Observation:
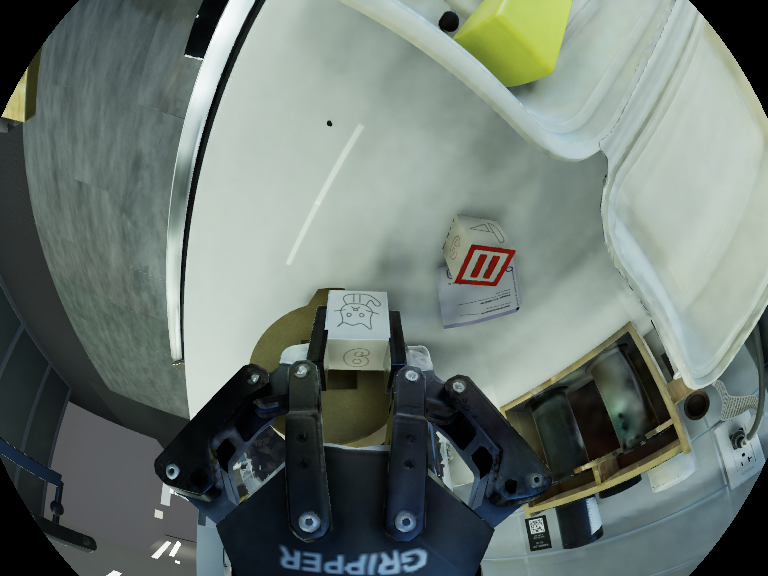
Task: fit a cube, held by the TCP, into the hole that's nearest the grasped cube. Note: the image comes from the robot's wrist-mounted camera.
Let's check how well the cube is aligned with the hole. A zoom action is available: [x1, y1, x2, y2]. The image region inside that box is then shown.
[210, 250, 420, 460]
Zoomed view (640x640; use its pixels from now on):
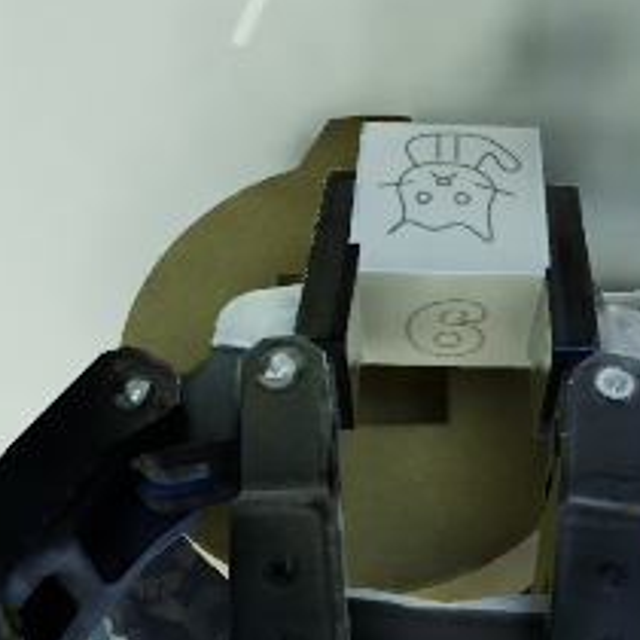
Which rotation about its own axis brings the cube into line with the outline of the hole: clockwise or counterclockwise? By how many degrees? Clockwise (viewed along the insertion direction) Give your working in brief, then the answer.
Across its leading end, its midline runs from (362, 291) to (526, 296)
Matched to the hole, that would run from (362, 294) to (526, 293)
So it's rolled about 2° clockwise
So: counterclockwise, 2°
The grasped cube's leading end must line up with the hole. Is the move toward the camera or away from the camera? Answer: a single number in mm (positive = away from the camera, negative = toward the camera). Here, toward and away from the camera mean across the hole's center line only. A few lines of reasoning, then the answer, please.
Leading end at (444, 294), hole at (357, 345)
Gap along the axis ≈ 10.6 mm
Pushed straight in, it lands at (447, 324)
Its miss has a component of 8.5 px away from the camera
Scale that way ≈ 4.49 px/mm
Offset = 8.5 / 4.49 = 1.9 mm
So: -1.9
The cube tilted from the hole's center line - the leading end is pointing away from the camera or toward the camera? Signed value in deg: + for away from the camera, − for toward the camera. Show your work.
If it were straight, the cube would be seen about 33° from end-on
It's seen about 32° from end-on
Its back end leans 33 - 32 = 1° toward the camera, so its leading end points away from the camera
So: 1
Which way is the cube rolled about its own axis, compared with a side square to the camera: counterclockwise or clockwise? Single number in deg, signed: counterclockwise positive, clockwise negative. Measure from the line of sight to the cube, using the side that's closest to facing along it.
2
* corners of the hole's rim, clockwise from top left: (278, 274), (444, 270), (449, 424), (264, 426)
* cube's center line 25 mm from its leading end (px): (448, 211)
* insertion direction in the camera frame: [-0.04, 0.70, 0.71]
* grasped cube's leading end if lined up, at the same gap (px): (350, 316)
